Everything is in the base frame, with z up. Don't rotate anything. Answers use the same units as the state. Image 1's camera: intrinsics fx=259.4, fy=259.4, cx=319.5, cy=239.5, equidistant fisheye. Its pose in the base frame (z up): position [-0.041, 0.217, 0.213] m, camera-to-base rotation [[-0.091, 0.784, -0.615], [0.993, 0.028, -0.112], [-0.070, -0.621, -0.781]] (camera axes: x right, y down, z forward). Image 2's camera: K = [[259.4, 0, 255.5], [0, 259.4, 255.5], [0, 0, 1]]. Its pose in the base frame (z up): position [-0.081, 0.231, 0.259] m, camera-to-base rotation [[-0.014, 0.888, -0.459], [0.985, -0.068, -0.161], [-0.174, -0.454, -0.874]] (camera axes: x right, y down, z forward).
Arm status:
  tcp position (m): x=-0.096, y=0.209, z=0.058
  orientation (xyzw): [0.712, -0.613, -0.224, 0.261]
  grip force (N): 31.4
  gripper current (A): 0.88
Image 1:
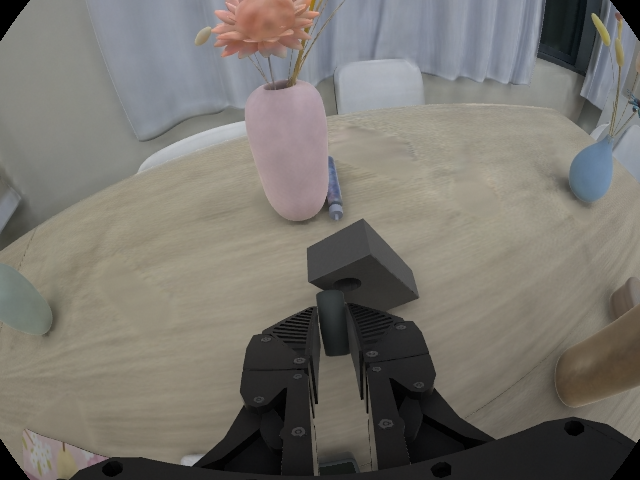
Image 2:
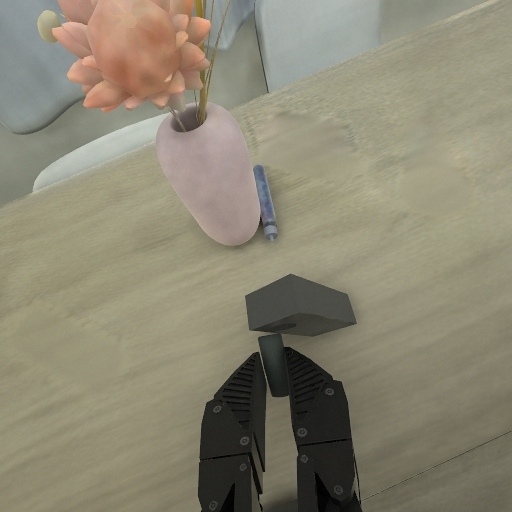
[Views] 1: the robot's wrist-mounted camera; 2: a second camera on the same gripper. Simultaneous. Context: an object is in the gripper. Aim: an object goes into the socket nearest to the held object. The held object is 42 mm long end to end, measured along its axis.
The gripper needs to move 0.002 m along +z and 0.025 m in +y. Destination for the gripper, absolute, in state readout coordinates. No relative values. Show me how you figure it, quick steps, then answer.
Now at x=-0.096, y=0.209, z=0.058
Move by x=0.000, y=0.025, z=0.002
x: -0.096 + 0.000 = -0.096
y: 0.209 + 0.025 = 0.234
z: 0.058 + 0.002 = 0.060
Answer: x=-0.096, y=0.234, z=0.060
